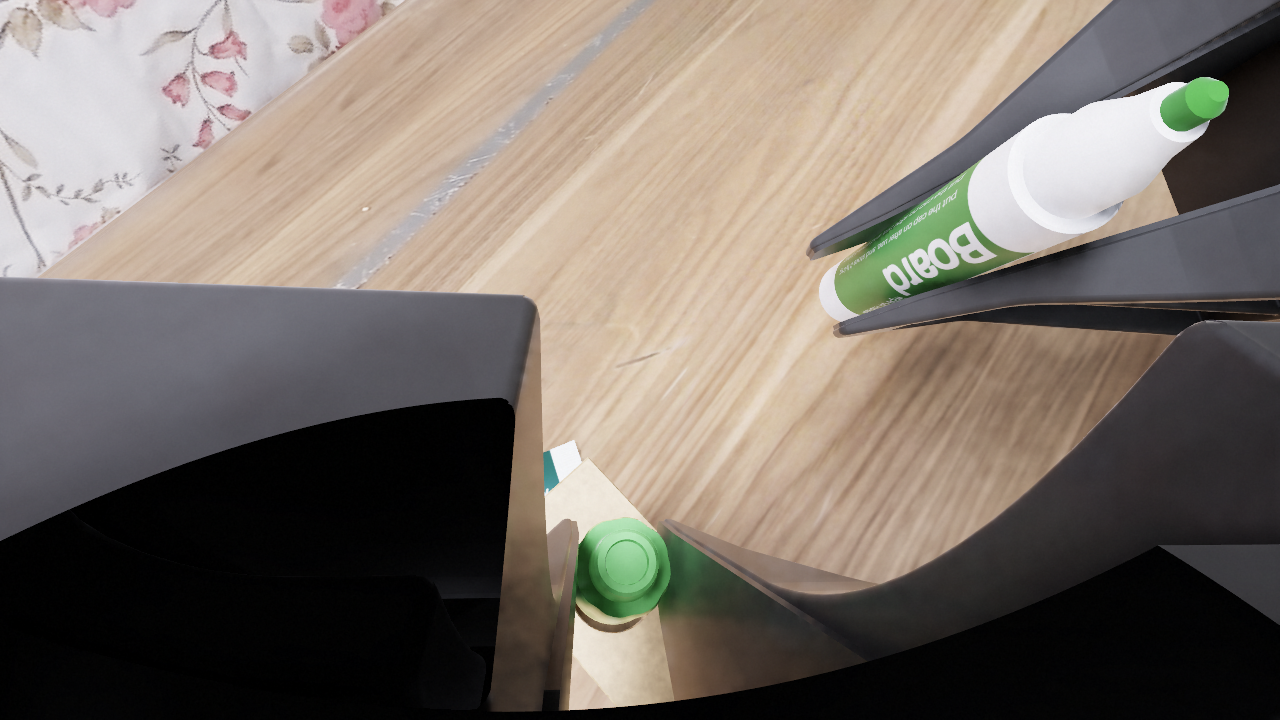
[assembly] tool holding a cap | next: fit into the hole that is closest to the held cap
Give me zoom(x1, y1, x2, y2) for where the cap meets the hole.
zoom(520, 530, 700, 710)
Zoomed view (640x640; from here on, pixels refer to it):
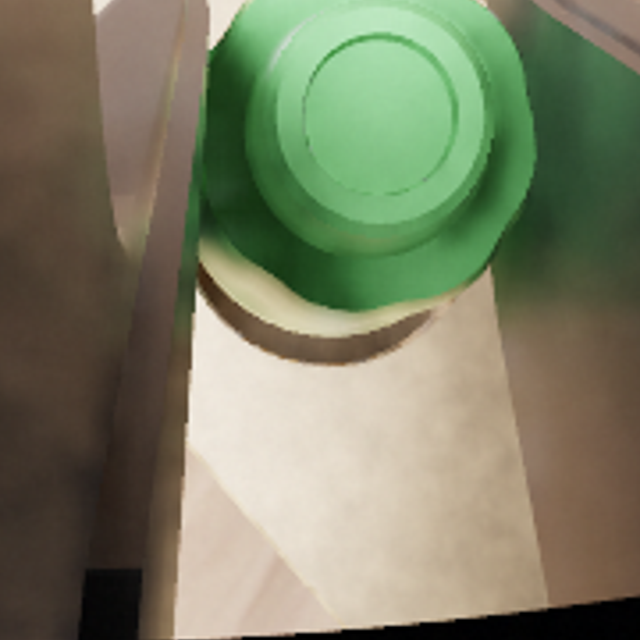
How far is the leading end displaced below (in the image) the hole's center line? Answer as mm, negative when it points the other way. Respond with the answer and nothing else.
0.0
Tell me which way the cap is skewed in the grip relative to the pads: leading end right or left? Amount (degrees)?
0°
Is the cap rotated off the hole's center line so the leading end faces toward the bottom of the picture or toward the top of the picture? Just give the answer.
down
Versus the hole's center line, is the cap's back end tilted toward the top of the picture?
yes
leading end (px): (333, 168)
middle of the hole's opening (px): (330, 198)
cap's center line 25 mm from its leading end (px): (375, 119)
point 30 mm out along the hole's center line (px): (337, 170)
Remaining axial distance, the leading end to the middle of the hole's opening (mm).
Unclear when looking along the axis: about 18 to 36 mm. A look from the side would settle it.
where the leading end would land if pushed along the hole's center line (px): (326, 197)
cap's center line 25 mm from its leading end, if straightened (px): (340, 134)
